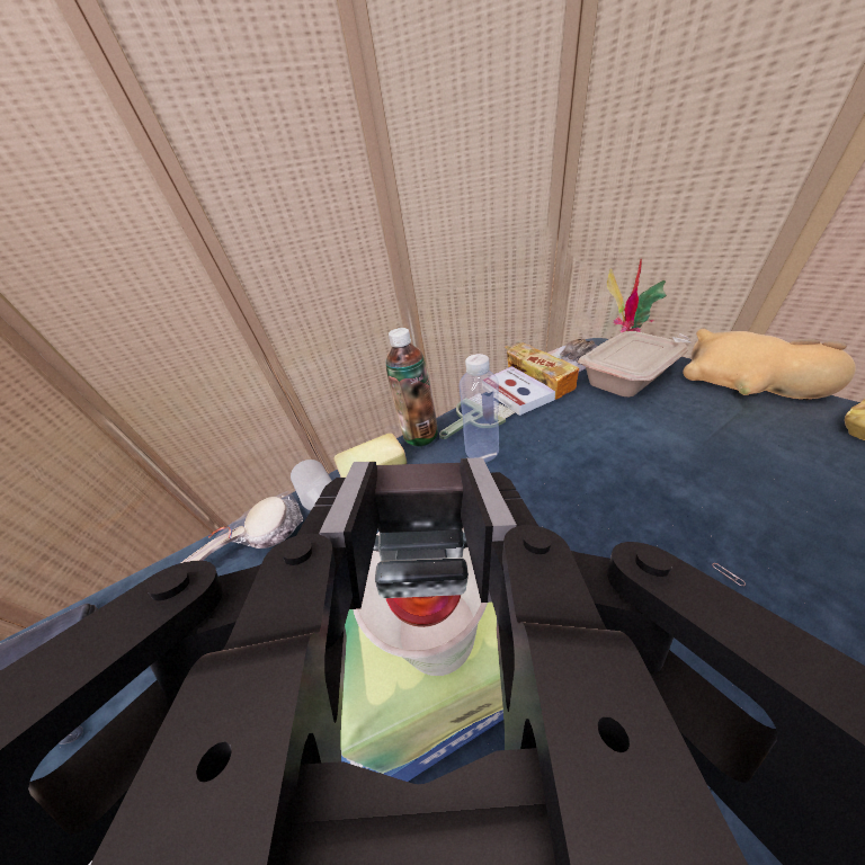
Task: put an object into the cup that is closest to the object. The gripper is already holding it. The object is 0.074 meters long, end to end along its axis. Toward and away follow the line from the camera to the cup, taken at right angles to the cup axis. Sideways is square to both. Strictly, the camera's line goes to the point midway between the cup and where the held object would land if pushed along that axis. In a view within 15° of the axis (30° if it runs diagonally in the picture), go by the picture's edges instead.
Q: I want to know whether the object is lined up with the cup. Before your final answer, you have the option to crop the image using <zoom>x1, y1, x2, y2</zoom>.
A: <zoom>280, 430, 620, 770</zoom>
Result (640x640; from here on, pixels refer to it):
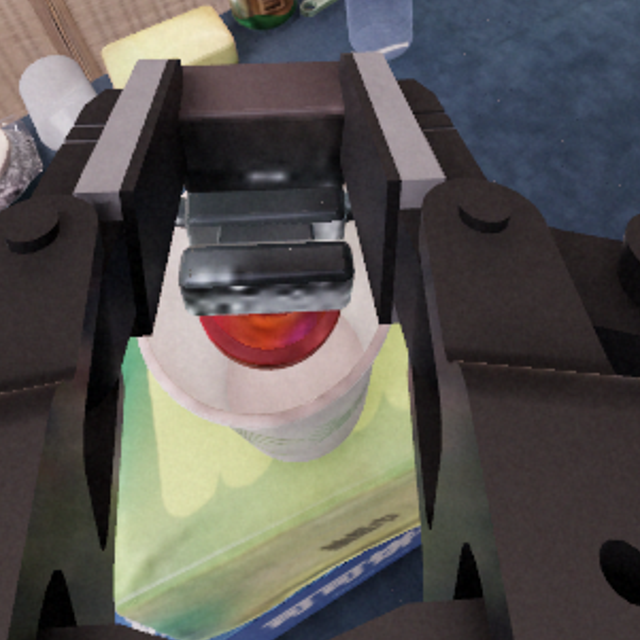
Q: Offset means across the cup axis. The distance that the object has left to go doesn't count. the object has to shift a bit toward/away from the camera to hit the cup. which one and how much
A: away, 11 mm
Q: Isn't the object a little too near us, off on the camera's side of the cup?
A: Yes
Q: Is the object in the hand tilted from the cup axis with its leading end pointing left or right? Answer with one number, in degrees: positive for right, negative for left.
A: -7
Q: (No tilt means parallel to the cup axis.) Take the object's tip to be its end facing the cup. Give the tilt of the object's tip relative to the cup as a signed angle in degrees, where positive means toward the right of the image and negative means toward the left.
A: -7°
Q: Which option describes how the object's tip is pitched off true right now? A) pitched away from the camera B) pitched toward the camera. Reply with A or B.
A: A
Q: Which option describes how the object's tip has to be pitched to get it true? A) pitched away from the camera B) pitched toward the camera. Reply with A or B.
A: B
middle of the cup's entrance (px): (263, 268)
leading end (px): (269, 290)
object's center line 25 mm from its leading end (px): (267, 242)
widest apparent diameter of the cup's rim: 259 px
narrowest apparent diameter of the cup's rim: 233 px
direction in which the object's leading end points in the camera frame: [0.00, 0.76, 0.64]
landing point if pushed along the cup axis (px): (275, 306)
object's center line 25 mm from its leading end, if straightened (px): (252, 242)
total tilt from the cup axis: 8°
